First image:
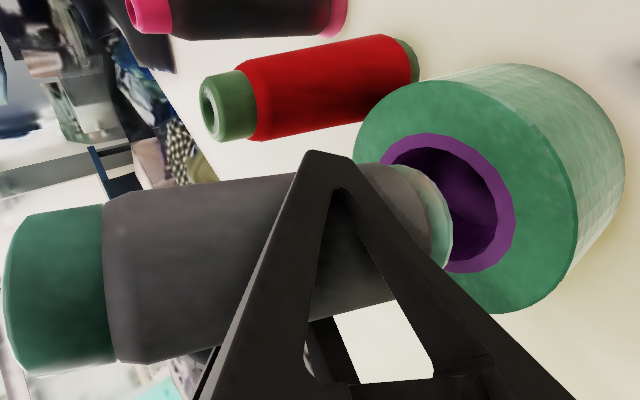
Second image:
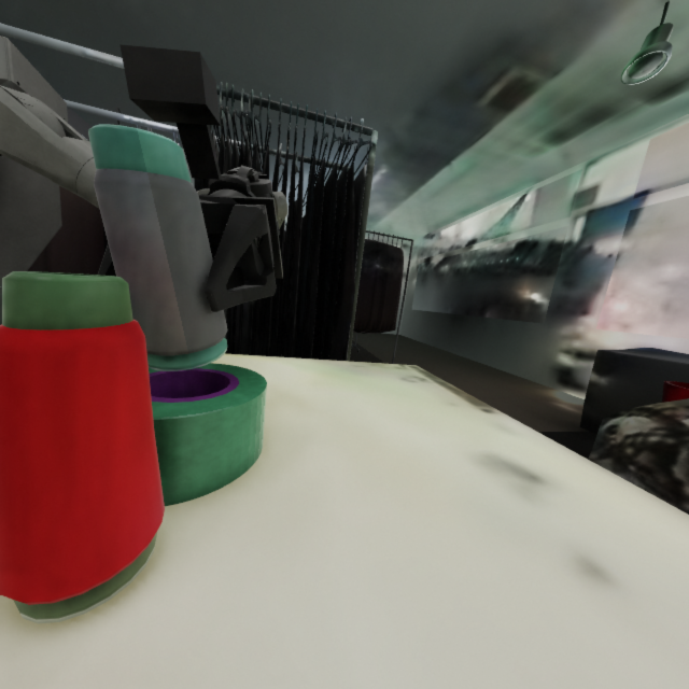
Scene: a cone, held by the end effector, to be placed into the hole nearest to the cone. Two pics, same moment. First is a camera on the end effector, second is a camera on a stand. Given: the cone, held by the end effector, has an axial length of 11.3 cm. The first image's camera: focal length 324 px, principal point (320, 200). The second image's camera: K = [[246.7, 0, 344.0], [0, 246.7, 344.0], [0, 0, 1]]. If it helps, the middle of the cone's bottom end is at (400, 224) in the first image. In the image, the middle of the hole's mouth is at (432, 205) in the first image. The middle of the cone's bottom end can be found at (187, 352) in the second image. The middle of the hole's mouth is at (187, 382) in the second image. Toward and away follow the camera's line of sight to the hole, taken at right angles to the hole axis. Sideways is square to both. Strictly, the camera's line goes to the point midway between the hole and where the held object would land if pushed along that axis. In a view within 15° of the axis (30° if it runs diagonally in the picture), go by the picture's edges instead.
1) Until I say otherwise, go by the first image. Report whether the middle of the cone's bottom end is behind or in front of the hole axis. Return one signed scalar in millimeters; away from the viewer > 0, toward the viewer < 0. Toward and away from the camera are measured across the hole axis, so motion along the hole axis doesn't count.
0
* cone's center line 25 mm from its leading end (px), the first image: (348, 232)
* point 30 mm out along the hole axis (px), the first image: (384, 233)
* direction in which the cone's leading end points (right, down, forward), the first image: [0.87, -0.07, 0.49]
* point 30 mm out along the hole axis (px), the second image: (187, 338)
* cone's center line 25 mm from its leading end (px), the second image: (178, 316)
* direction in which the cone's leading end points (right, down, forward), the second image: [-0.05, 0.90, 0.43]
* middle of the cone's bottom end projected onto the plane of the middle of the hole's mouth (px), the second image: (187, 382)
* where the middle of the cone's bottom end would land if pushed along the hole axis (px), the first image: (432, 206)
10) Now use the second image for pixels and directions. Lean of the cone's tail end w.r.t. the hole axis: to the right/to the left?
left
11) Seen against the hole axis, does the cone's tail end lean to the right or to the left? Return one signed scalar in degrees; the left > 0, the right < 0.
+11
